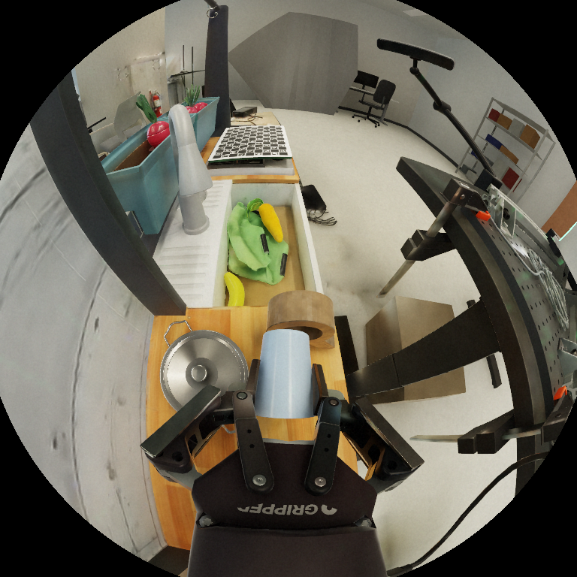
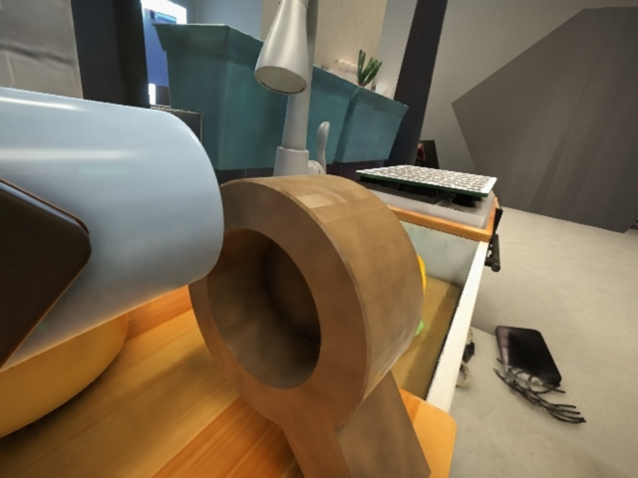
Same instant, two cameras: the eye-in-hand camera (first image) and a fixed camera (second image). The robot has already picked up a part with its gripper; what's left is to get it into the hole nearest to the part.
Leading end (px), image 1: (286, 335)
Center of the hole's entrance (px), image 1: (300, 334)
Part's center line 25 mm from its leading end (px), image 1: (285, 365)
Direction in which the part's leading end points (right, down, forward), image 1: [0.02, -0.87, 0.49]
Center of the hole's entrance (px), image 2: (254, 310)
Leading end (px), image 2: (176, 200)
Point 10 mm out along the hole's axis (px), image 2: (222, 326)
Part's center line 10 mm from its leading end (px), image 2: (129, 207)
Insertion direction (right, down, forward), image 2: [0.61, -0.20, 0.77]
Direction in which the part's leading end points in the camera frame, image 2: [0.61, -0.24, 0.75]
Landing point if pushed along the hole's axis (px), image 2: (219, 195)
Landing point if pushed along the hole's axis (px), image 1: (286, 323)
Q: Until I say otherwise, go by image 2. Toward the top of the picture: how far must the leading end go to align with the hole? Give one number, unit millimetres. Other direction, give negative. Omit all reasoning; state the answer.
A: -31
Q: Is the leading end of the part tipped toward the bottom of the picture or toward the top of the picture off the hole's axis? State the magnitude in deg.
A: 2° up
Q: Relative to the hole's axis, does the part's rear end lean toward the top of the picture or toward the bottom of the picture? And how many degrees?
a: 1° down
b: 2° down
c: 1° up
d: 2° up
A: b
